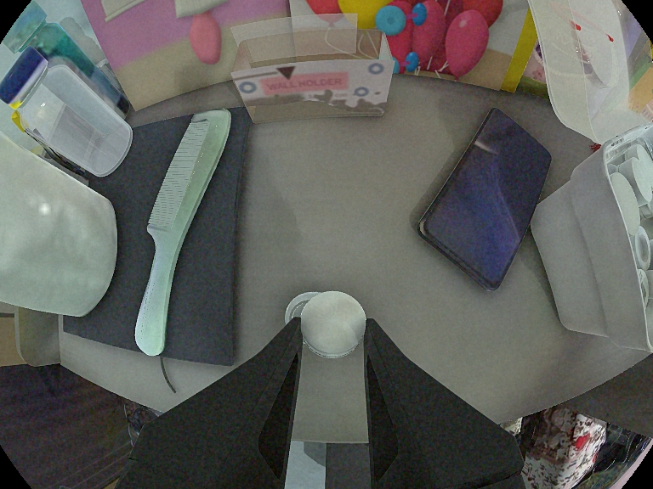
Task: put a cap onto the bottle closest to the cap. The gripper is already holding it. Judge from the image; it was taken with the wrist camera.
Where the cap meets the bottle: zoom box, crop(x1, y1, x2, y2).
crop(290, 260, 420, 390)
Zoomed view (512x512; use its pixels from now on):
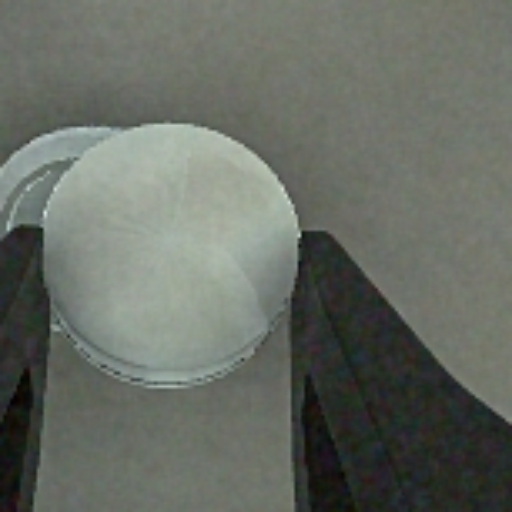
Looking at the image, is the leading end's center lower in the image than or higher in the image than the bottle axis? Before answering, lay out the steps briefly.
Leading end at (167, 268), bottle at (78, 239)
Gap along the axis ≈ 14.8 mm
Pushed straight on, it lands at (170, 253)
Its miss has a component of 13.1 px toward the bottom of the picture
Scale that way ≈ 7.75 px/mm
Offset = 13.1 / 7.75 = 1.7 mm
So: lower
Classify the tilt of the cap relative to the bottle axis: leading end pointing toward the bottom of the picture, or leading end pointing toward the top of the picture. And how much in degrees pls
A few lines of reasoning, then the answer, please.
Leading end at (167, 268)
10 mm back along its center line: (169, 246)
If it were straight, that would be at (164, 280)
The difference has a component of 33.4 px toward the top of the picture
At about 9.49 px/mm, that's 33.4 / 9.49 = 3.5 mm
Its back end leans asin(3.5 / 10) = 20° that way, so its leading end points toward the bottom of the picture
So: 20° down
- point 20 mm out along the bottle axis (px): (57, 257)
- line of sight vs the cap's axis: 13°
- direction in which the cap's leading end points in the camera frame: [-0.01, 0.52, 0.85]
